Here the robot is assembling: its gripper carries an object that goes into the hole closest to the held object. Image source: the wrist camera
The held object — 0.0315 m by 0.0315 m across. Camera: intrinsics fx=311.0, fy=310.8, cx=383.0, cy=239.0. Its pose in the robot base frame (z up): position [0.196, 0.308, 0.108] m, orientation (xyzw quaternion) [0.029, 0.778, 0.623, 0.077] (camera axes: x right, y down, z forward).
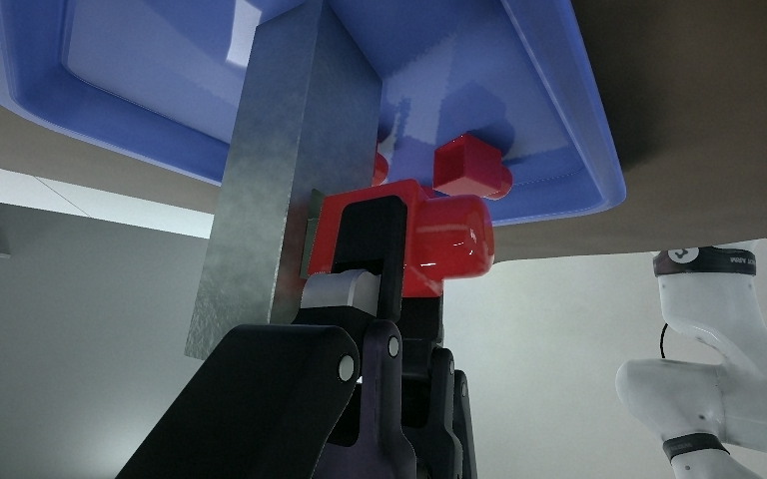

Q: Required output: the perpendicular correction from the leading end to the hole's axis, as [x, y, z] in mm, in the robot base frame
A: [0.3, -0.7, -3.1]

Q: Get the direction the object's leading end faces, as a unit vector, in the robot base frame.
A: [0.93, 0.36, 0.07]

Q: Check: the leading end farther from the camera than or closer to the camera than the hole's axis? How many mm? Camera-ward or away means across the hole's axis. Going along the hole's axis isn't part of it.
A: 0.1 mm farther

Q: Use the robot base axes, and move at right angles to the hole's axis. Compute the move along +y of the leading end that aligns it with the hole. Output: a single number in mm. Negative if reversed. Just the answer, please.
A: -0.7

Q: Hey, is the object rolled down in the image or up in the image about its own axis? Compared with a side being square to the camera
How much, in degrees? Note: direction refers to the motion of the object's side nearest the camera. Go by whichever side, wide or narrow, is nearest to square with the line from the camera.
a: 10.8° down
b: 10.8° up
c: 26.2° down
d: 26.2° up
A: d

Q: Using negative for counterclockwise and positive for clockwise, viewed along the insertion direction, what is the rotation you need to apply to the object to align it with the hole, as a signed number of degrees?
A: -10.4°

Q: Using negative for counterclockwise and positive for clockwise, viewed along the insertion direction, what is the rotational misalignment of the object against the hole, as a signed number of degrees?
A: +10.4°

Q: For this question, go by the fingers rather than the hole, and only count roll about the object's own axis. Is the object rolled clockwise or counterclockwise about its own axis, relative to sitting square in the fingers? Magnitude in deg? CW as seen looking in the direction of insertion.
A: 0.3° counterclockwise

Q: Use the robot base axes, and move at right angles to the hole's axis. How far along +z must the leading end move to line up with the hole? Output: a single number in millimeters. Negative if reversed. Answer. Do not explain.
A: -3.1

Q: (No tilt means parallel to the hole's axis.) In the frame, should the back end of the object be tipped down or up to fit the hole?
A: down

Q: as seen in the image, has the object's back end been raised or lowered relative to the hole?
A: it's been raised.

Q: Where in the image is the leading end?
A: (340, 249)

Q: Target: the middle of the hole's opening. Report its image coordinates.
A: (333, 241)

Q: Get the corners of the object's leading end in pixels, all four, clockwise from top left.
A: (323, 195), (366, 231), (356, 298), (305, 274)

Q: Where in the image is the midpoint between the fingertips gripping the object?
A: (399, 226)

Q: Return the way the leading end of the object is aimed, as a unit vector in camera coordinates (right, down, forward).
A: [-0.87, 0.10, 0.48]

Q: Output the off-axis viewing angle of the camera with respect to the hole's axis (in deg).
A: 53.0

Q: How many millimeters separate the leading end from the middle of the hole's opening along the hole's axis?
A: 3.5 mm

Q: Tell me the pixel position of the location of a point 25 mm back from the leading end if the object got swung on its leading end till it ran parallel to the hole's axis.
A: (397, 248)
